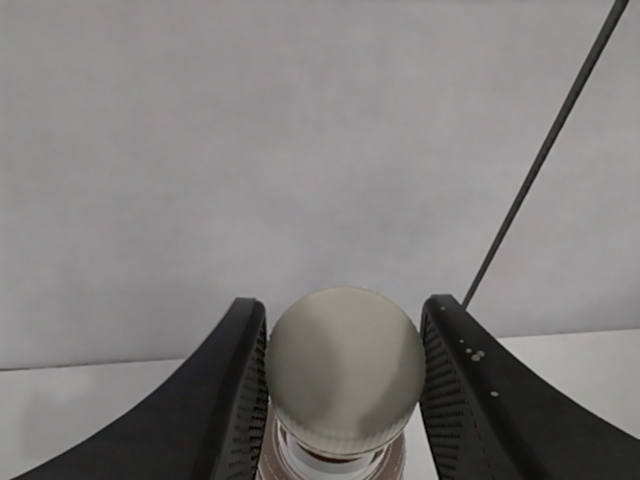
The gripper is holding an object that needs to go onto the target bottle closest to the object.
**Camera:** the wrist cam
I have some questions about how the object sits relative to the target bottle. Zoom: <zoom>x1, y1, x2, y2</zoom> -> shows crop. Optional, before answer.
<zoom>180, 210, 450, 480</zoom>
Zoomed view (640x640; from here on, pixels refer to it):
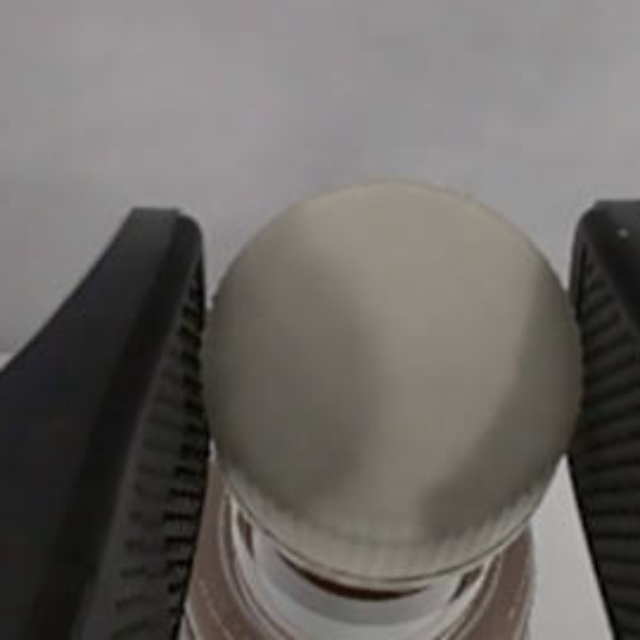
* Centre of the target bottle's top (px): (370, 478)
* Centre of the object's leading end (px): (386, 405)
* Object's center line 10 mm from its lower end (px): (389, 368)
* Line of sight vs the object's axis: 18 deg
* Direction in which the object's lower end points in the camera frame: [0.00, 0.52, 0.86]
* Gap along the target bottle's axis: 3.3 mm
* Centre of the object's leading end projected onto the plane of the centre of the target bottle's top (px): (384, 418)

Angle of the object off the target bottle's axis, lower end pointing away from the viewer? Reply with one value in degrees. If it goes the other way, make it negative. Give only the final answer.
+2

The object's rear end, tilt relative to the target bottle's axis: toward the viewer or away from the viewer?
Toward

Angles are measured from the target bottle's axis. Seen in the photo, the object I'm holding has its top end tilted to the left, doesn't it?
Yes

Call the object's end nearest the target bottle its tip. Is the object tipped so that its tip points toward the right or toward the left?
Its tip points toward the right.

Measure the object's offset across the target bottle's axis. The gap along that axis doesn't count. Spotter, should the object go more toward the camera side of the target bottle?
Yes

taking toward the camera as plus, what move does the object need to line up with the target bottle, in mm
+5.7 mm
